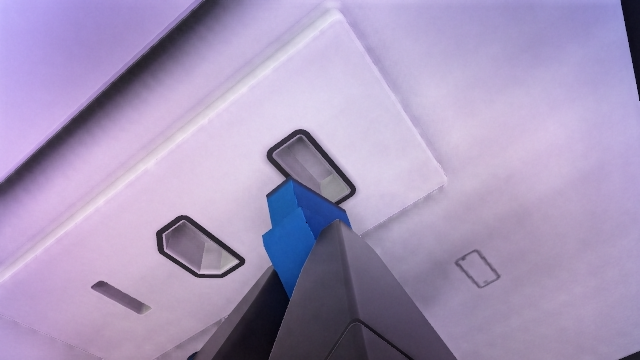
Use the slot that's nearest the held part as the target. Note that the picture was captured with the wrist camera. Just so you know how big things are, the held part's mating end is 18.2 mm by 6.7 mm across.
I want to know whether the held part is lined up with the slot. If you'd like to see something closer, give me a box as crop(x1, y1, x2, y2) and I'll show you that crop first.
crop(230, 90, 390, 250)
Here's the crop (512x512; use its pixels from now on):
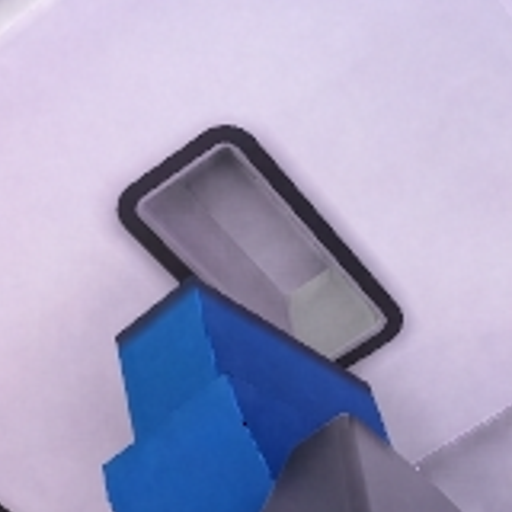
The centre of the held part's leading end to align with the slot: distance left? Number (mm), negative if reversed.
-2.3
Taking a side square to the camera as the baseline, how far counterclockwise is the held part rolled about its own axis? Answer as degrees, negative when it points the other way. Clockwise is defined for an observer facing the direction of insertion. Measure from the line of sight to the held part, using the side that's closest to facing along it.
+31
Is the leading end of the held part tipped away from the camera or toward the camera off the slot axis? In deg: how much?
Toward, 13°
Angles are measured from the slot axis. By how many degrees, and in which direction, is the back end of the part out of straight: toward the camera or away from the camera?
13°, away from the camera
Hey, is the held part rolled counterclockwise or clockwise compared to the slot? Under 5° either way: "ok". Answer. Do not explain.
Counterclockwise
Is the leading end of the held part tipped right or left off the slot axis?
Left
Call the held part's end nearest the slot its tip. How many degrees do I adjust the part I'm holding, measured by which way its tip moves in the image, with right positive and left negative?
5°
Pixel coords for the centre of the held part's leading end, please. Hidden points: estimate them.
[249, 362]
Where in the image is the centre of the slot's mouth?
[267, 268]
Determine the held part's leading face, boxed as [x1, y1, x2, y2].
[113, 274, 370, 435]
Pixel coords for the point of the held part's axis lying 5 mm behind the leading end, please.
[266, 421]
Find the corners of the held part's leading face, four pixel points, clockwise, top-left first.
[113, 337], [191, 274], [370, 384], [298, 435]
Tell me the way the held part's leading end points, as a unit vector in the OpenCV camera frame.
[-0.23, -0.71, 0.66]
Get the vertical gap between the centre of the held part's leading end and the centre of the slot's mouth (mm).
10.0 mm
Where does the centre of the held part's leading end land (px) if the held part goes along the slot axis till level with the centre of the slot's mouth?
[236, 277]
